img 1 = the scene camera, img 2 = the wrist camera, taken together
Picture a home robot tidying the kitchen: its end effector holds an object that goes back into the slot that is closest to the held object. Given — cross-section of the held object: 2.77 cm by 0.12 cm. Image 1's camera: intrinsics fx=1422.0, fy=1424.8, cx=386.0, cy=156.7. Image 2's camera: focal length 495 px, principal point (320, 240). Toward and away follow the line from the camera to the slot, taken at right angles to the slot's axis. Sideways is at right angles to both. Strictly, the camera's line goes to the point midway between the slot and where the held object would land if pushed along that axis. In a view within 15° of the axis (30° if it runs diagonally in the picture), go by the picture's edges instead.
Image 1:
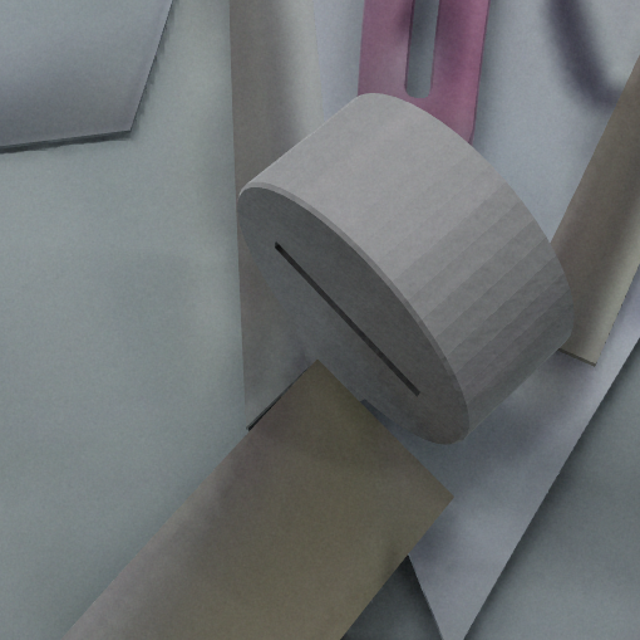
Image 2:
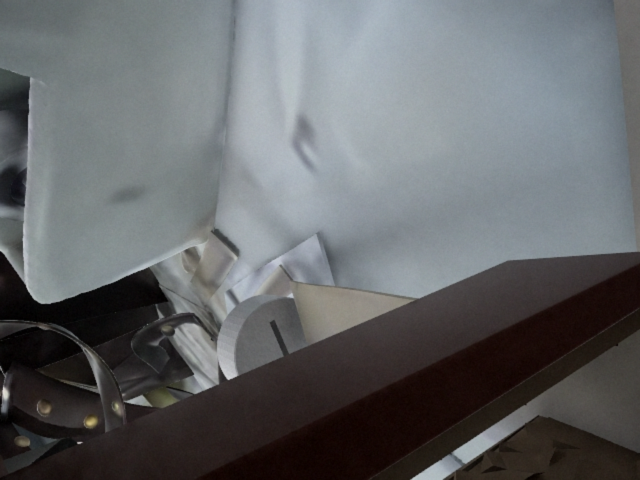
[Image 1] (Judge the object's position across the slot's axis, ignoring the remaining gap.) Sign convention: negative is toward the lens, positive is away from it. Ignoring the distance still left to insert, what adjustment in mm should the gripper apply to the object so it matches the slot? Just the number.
-10.0
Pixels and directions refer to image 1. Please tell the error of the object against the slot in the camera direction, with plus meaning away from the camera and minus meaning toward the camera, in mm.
+10.0 mm
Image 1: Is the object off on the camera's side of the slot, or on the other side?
the other side
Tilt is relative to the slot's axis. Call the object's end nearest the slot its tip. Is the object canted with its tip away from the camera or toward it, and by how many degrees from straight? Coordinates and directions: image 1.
Tip away from the camera, 15°
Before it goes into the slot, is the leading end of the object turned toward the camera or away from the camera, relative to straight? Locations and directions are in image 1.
away
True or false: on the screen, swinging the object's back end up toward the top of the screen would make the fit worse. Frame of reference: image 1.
False
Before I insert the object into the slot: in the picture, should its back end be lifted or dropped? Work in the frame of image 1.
Lifted
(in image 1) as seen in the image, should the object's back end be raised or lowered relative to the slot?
it should be raised.
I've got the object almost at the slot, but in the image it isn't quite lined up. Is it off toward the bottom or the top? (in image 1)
bottom
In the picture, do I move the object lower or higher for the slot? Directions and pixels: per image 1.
Move it higher in the picture.
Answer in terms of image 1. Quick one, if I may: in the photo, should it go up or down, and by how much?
Up, 15.0 mm
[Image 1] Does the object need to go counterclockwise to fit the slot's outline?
Yes
